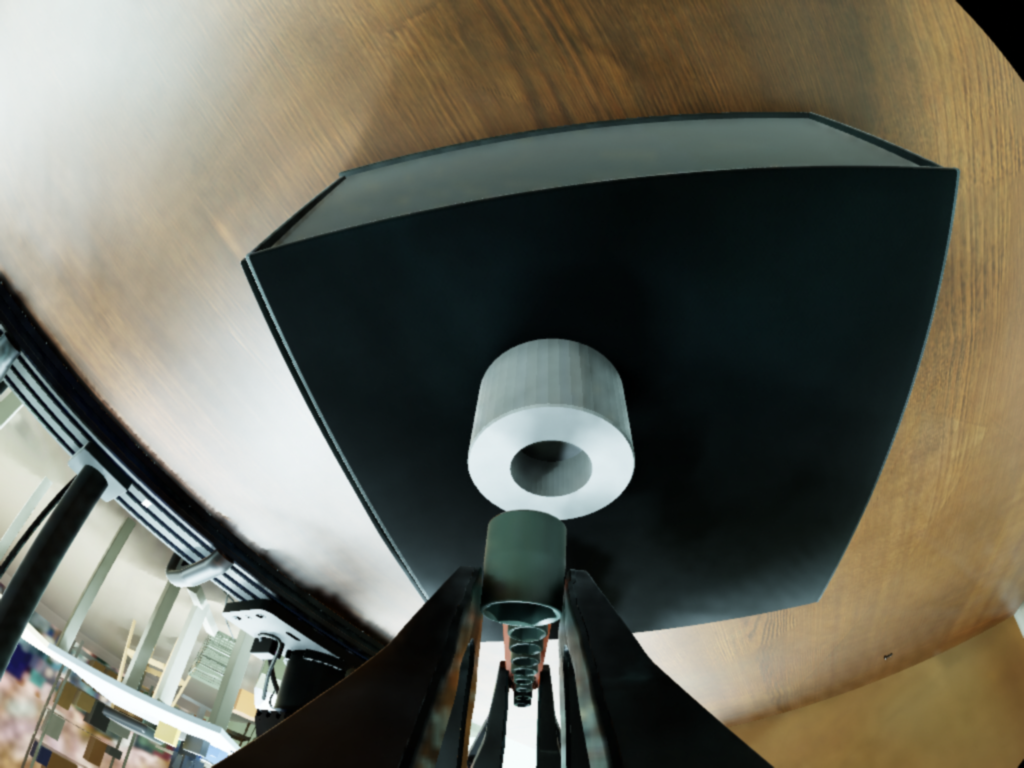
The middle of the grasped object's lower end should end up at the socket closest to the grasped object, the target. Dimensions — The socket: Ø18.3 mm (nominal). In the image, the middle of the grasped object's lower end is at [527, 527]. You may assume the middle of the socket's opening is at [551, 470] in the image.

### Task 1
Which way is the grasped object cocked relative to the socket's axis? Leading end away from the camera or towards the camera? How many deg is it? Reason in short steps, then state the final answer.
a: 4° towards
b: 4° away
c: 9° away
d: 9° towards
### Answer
If it were straight, the grasped object would be seen about 53° from end-on
It's seen about 62° from end-on
Its tail end leans 62 - 53 = 9° away from the camera, so its leading end points towards the camera
Final answer: d
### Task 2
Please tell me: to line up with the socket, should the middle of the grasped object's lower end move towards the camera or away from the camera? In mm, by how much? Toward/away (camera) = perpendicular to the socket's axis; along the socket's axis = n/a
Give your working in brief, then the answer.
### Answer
Leading end at [527, 527], socket at [551, 470]
Gap along the axis ≈ 14.4 mm
Pushed straight in, it lands at [529, 476]
Its miss has a component of 6.4 px away from the camera
Scale that way ≈ 3.03 px/mm
Offset = 6.4 / 3.03 = 2.1 mm
Final answer: 2.1 mm towards
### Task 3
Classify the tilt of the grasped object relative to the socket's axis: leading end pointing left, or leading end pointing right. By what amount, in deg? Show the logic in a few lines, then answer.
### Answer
Leading end at [527, 527]
10 mm back along its center line: [524, 571]
If it were straight, that would be at [525, 568]
The difference has a component of 1.0 px left
At about 5.16 px/mm, that's 1.0 / 5.16 = 0.2 mm
Its tail end leans asin(0.2 / 10) = 1° that way, so its leading end points right
Final answer: 1° right
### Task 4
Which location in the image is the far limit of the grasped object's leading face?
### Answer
[527, 544]
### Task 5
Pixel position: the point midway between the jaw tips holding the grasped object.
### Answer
[521, 597]
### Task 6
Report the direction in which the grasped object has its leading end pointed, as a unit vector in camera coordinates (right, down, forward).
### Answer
[0.08, -0.72, 0.69]
